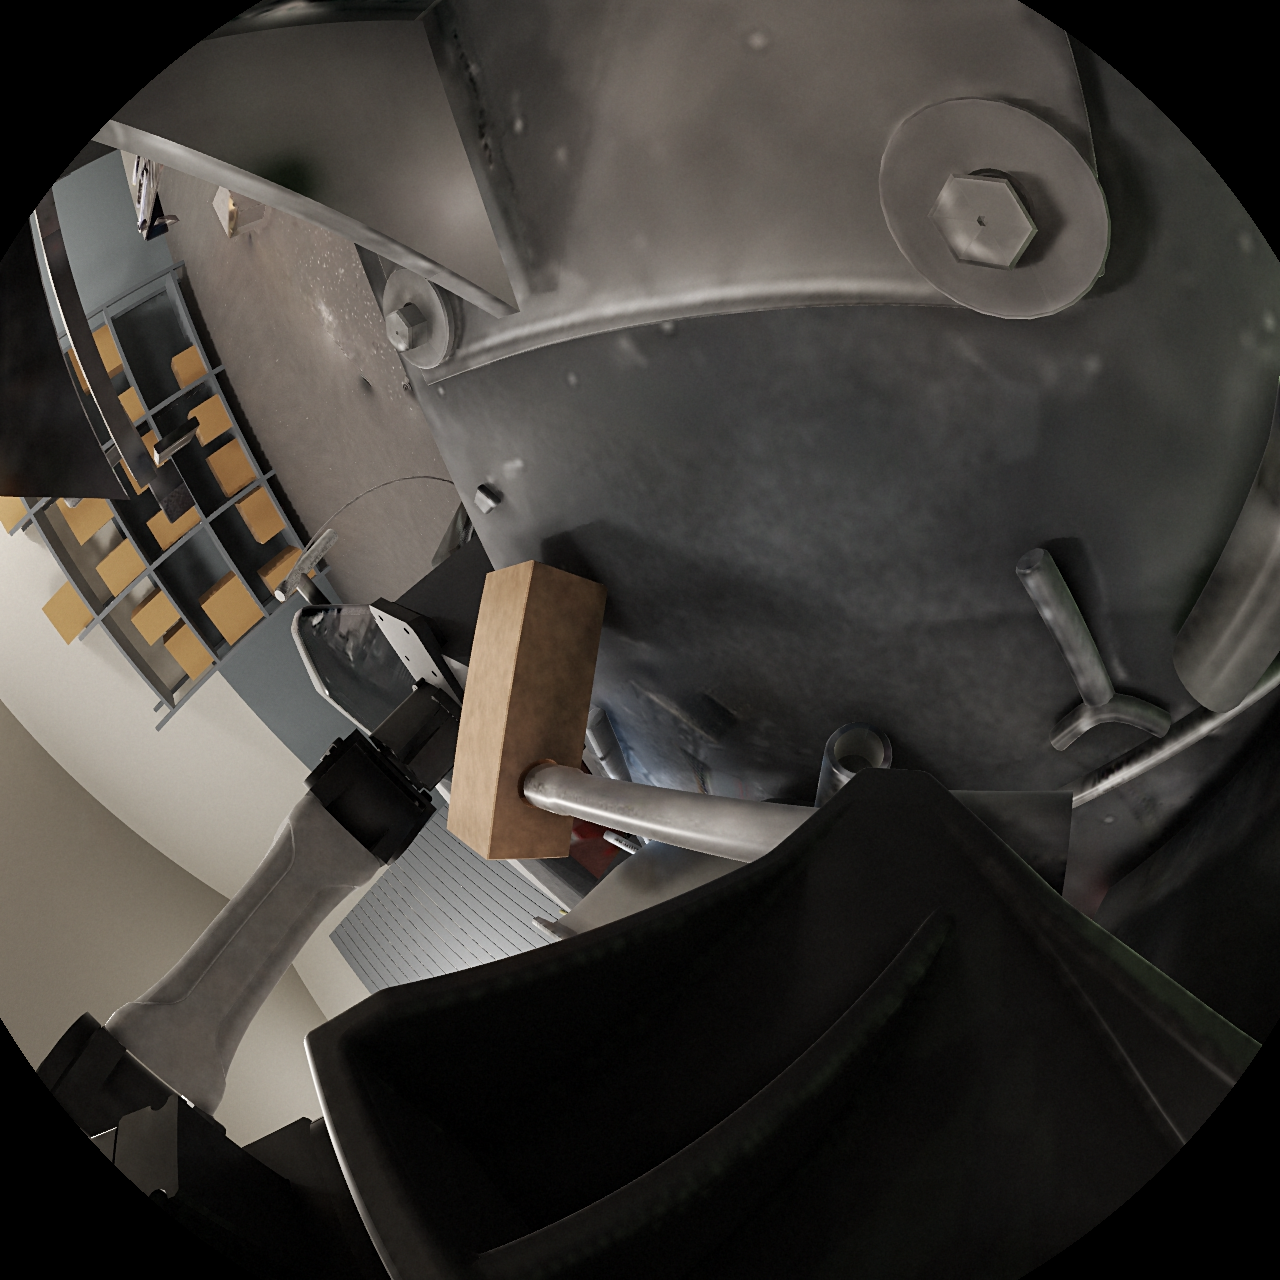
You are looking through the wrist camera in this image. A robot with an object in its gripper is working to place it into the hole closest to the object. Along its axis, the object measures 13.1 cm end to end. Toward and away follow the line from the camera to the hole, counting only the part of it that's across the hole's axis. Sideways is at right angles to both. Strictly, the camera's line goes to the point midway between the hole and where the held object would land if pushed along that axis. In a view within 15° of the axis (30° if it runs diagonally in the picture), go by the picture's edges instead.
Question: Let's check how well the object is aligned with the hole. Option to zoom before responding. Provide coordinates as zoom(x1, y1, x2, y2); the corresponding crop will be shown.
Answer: zoom(460, 690, 630, 860)
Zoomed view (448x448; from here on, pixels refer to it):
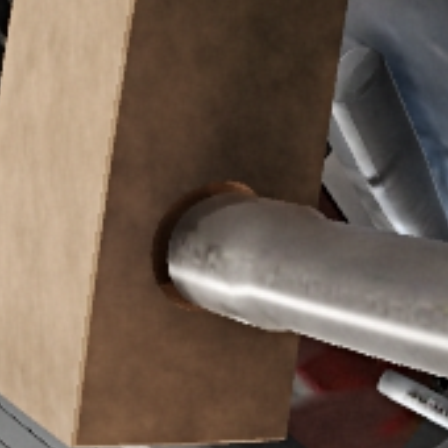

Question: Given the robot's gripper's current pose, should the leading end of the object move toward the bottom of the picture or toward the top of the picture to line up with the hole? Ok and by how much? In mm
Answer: 0 mm

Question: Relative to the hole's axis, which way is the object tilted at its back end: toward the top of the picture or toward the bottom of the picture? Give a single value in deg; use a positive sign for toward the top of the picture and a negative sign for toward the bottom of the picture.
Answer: 4

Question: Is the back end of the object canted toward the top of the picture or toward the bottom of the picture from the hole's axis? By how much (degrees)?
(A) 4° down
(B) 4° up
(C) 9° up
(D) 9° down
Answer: B

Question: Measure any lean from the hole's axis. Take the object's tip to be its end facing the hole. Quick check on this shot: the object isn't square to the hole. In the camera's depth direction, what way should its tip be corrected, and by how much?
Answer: Toward the camera, 3°

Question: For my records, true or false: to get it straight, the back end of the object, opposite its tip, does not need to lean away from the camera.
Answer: False
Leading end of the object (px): (221, 249)
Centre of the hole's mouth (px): (211, 244)
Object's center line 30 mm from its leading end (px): (383, 288)
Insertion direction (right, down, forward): [-0.67, 0.02, 0.74]
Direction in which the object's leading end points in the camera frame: [-0.66, 0.10, 0.74]
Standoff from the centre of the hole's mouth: 2 mm
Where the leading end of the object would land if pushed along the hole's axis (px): (211, 245)
